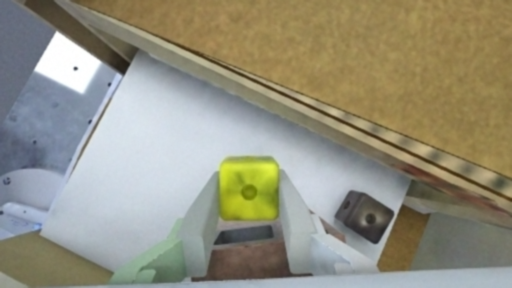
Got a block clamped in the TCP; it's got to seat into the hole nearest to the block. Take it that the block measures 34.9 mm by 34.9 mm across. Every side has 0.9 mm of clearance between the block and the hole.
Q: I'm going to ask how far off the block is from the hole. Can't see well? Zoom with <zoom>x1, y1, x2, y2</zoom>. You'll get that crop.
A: <zoom>170, 100, 330, 260</zoom>
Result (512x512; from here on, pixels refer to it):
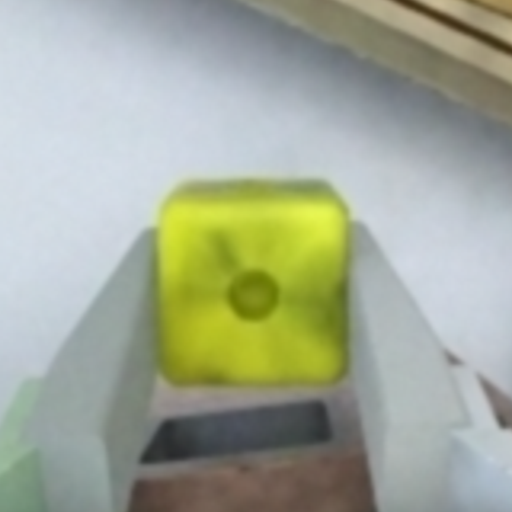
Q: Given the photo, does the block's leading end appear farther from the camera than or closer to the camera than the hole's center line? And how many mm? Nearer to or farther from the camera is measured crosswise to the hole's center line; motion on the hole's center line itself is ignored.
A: Can't tell exactly from this view: probably between 10.0 mm closer and 2.0 mm farther. A closer look or another angle would help.
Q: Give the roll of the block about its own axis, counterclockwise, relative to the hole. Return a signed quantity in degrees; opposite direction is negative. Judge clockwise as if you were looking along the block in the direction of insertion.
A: 2
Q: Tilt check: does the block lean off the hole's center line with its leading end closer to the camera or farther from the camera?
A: Farther
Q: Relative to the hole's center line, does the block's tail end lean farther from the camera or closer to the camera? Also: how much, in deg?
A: Closer, 11°
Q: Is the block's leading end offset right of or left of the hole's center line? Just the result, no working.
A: Right
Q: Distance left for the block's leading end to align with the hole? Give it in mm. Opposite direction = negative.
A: 4.3
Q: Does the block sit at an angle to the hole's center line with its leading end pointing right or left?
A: Left
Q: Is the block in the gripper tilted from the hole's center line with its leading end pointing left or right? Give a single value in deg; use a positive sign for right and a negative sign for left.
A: -6
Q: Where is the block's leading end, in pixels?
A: (253, 358)
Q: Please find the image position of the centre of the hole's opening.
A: (239, 429)
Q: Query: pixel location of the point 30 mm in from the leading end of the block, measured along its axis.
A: (253, 211)
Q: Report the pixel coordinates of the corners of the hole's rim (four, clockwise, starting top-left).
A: (163, 419), (323, 399), (334, 441), (135, 466)
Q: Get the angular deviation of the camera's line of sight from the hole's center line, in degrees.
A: 77°
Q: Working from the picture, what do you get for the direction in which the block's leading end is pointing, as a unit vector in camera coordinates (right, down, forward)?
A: [-0.01, 1.00, 0.08]
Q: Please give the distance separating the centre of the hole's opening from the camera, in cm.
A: 17.7 cm
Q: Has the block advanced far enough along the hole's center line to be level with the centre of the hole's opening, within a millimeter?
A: No
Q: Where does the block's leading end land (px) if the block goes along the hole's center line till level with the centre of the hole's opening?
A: (261, 431)
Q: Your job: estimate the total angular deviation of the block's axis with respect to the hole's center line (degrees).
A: 13°
